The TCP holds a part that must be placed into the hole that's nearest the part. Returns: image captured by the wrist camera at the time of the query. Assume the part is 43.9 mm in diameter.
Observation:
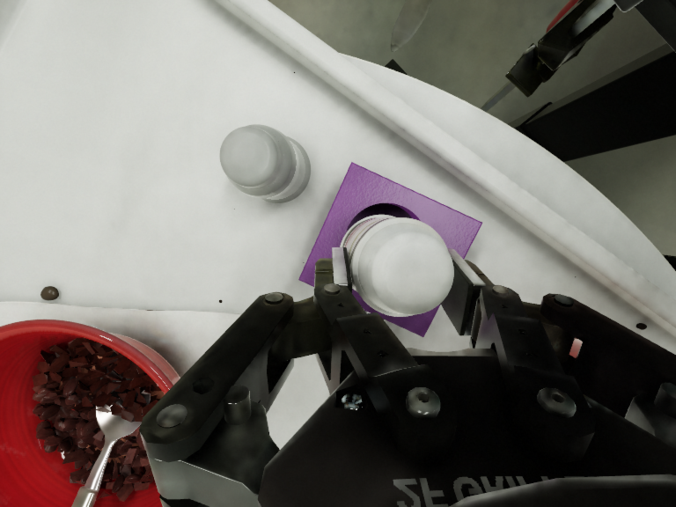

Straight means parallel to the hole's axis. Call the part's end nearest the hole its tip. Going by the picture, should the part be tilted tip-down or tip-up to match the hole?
tip-up

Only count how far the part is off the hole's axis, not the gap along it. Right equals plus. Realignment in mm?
3.1 mm

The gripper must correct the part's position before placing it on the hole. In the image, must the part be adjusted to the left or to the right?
To the right

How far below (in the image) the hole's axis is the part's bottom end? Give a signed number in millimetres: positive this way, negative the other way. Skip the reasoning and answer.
5.5

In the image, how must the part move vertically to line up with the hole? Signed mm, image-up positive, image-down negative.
+5.5 mm

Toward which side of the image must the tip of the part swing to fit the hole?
Right

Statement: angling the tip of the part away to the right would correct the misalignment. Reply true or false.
true
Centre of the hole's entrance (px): (385, 245)
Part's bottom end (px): (380, 256)
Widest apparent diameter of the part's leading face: 84 px
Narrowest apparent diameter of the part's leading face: 82 px
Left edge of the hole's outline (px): (343, 244)
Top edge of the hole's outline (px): (386, 202)
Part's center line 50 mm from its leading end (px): (401, 267)
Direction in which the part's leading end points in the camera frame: [-0.05, -0.08, 1.00]
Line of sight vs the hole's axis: 7 degrees

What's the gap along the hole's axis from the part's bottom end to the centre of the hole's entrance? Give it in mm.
Unclear when looking along the axis: probably 0 to 17 mm. A side view would settle it.
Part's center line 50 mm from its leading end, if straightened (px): (387, 273)
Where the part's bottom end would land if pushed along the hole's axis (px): (379, 255)
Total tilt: 7 degrees
